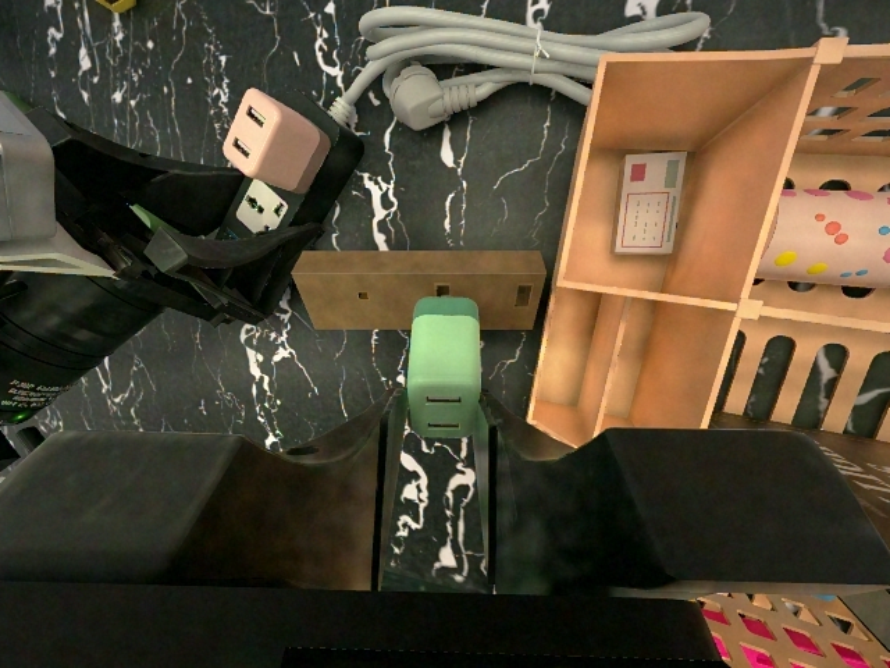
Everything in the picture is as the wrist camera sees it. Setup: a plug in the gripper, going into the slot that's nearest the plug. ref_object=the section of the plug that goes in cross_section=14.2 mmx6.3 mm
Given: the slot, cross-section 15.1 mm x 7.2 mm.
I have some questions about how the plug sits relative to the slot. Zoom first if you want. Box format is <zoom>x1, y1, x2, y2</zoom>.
<zoom>380, 250, 580, 450</zoom>
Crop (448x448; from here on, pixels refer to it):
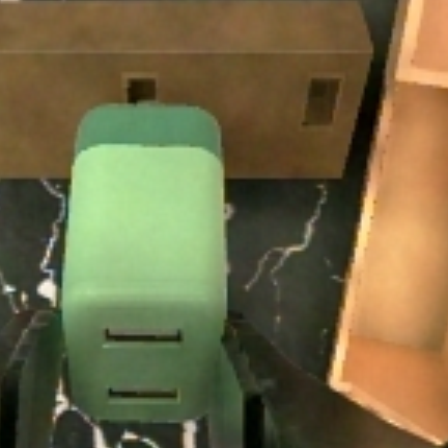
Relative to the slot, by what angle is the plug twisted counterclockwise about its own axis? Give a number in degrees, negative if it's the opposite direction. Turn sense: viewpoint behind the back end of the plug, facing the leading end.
-1
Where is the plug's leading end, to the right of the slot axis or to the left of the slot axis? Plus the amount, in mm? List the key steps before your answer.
Leading end at [149, 125], slot at [141, 103]
Gap along the axis ≈ 18.2 mm
Pushed straight in, it lands at [150, 74]
Its miss has a component of 8.8 px right
Scale that way ≈ 4.1 px/mm
Offset = 8.8 / 4.1 = 2.1 mm
=> right, 2.1 mm
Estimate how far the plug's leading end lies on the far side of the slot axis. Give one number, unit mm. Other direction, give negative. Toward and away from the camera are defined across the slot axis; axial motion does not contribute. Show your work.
Leading end at [149, 125], slot at [141, 103]
Gap along the axis ≈ 18.2 mm
Pushed straight in, it lands at [150, 74]
Its miss has a component of 29.2 px to the near side
Scale that way ≈ 3.23 px/mm
Offset = 29.2 / 3.23 = 9.0 mm
=> -9.0
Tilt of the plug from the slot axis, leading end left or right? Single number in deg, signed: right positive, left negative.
0
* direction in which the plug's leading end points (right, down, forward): [0.02, -0.71, 0.70]
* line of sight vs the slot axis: 40°
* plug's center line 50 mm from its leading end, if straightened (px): [145, 316]
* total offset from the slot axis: 9.3 mm
